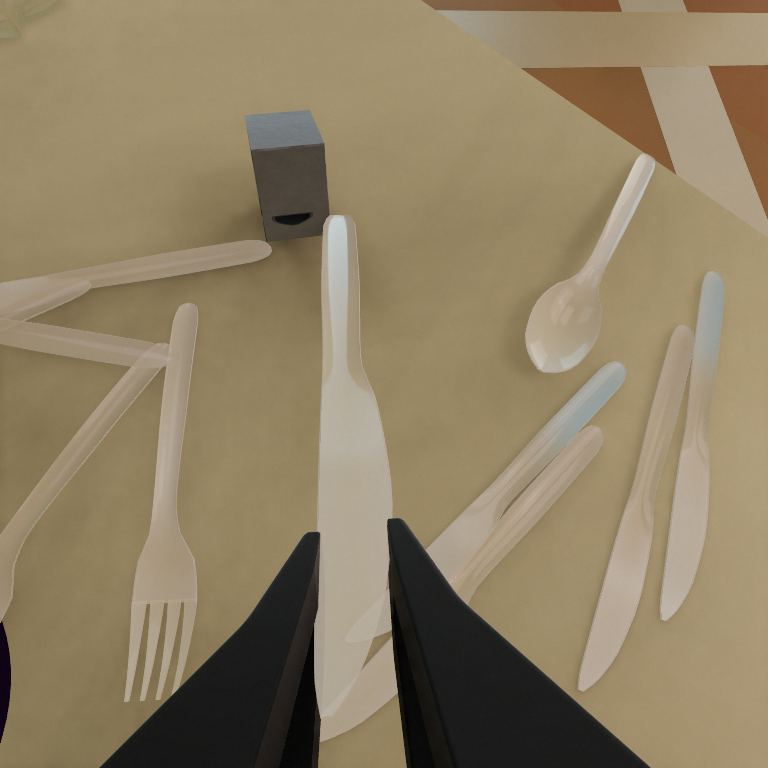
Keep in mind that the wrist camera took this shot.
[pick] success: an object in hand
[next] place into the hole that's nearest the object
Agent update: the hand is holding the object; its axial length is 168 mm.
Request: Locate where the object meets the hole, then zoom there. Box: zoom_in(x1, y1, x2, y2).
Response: zoom_in(240, 140, 430, 330)
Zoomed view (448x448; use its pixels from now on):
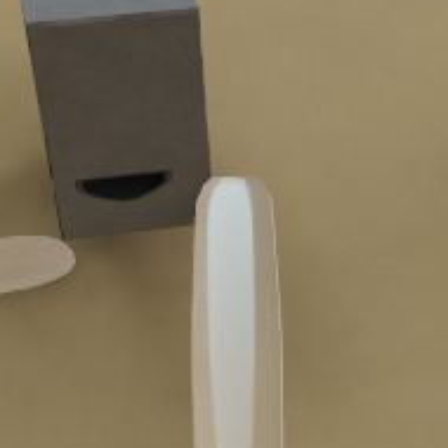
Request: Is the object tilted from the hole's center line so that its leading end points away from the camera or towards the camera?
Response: Away
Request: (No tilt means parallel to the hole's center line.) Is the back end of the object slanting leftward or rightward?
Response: It slants leftward.
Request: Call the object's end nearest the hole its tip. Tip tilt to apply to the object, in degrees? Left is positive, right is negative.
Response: +9°
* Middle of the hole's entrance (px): (124, 188)
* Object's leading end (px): (233, 177)
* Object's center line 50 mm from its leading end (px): (240, 354)
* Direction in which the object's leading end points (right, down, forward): [-0.08, -0.69, 0.72]
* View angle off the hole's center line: 27 deg
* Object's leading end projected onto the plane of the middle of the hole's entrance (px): (232, 174)
